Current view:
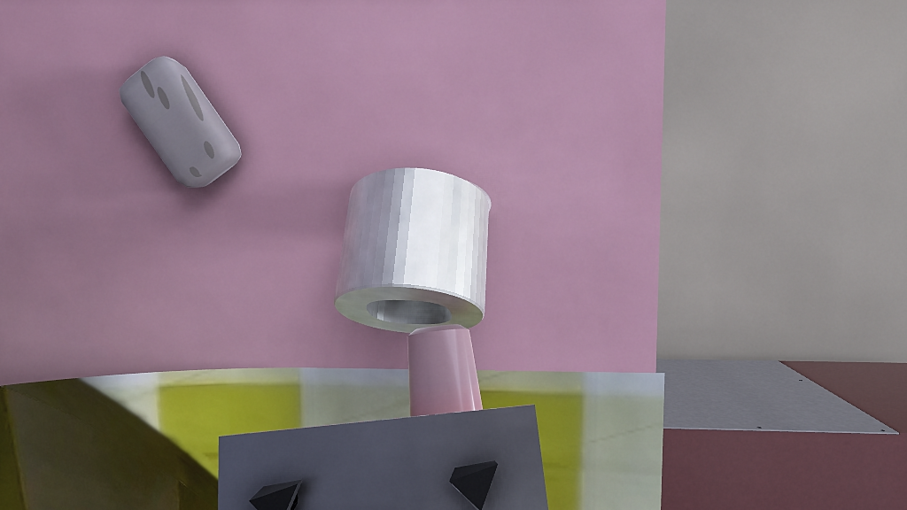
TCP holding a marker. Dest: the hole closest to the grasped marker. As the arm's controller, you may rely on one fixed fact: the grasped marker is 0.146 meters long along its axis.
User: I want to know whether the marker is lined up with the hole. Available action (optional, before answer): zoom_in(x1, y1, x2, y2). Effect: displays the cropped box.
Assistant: zoom_in(280, 220, 540, 480)
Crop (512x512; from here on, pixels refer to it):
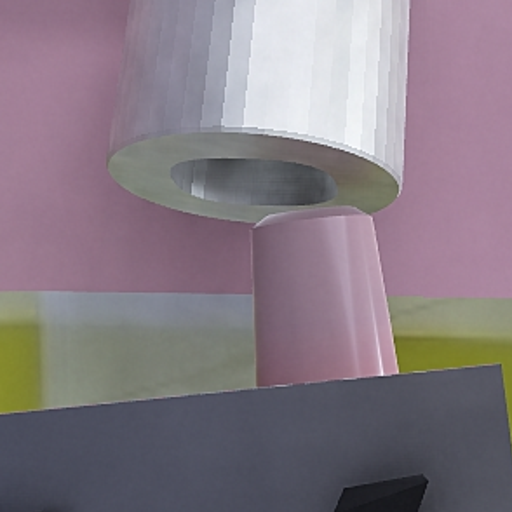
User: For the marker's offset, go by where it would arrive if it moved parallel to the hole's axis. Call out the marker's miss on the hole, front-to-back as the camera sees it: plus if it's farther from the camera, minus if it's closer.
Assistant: -3.2 mm
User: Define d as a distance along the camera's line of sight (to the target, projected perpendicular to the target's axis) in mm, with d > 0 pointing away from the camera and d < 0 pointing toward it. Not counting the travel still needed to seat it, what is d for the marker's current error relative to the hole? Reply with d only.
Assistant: -3.2
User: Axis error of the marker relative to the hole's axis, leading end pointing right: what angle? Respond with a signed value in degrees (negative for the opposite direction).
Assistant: -10
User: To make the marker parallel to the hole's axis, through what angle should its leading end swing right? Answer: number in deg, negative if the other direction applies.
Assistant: 10
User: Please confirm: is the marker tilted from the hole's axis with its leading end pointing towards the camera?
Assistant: Yes
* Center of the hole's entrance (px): (254, 183)
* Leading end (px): (310, 213)
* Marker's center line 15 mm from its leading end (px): (322, 330)
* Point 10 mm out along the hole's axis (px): (247, 255)
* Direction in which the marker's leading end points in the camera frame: [-0.11, -0.96, 0.24]
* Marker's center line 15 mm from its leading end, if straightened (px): (302, 328)
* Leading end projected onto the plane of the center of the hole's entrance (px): (312, 180)
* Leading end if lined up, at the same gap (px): (251, 215)
